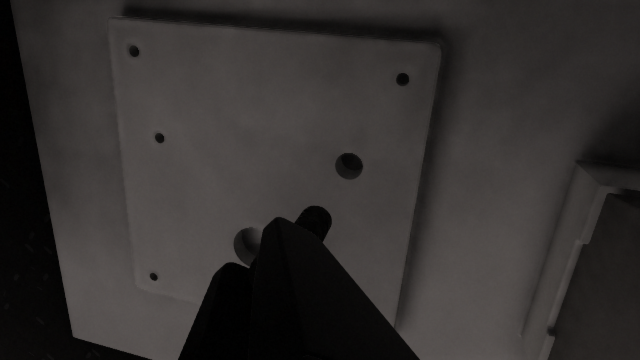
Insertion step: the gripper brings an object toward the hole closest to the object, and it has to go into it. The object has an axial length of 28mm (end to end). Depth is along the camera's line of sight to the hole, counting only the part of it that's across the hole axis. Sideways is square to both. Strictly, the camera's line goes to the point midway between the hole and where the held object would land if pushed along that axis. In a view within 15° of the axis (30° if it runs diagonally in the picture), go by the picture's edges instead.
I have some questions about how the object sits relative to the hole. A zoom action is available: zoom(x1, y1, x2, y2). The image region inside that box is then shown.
zoom(290, 130, 410, 250)
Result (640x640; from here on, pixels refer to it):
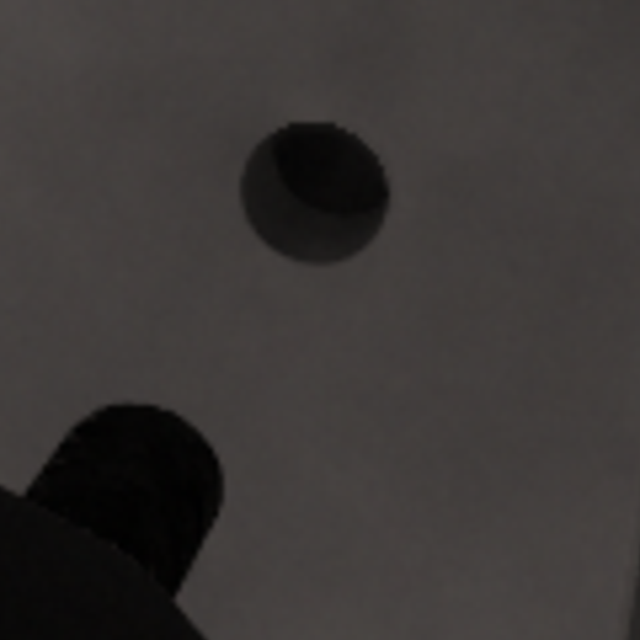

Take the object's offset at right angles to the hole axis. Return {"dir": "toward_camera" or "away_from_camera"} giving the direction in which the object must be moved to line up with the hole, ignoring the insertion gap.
{"dir": "toward_camera"}

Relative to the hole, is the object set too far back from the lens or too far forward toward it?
Too far back from the lens, 4 mm.

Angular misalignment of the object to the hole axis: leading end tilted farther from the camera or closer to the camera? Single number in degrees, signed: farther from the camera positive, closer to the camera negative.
0

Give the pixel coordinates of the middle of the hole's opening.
(314, 193)

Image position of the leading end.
(141, 476)

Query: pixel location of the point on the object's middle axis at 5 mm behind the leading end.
(113, 522)

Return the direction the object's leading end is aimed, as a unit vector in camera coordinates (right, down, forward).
[0.25, -0.33, 0.91]

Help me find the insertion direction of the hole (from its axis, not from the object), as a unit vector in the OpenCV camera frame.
[0.25, -0.34, 0.91]

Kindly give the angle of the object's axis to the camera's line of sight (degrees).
29 deg

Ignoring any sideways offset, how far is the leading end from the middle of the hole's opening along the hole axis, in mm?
33 mm

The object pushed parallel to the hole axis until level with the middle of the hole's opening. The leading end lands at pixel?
(280, 251)

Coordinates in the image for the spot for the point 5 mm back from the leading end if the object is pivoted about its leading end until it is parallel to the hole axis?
(113, 522)
